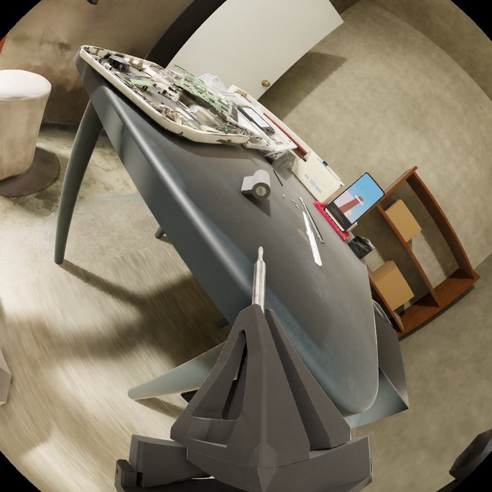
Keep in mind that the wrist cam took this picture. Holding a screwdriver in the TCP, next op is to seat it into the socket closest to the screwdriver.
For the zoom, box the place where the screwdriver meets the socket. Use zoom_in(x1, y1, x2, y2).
zoom_in(200, 170, 350, 320)
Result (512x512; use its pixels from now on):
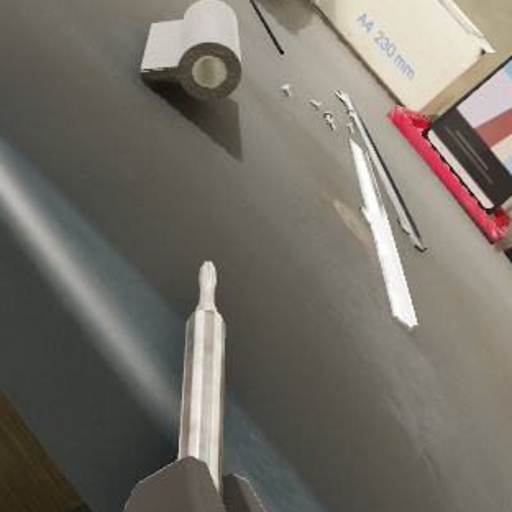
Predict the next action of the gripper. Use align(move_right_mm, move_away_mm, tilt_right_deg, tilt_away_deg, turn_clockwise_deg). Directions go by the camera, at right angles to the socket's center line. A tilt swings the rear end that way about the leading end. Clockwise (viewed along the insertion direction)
align(-0.3, -6.4, 1, -12, 0)
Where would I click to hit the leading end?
(208, 262)
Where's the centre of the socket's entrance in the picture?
(209, 71)
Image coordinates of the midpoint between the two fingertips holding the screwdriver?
(190, 480)
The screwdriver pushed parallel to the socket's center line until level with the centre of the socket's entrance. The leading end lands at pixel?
(210, 92)
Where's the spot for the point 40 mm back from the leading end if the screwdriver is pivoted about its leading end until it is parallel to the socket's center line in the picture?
(204, 412)
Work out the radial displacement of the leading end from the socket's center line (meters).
0.0064 m
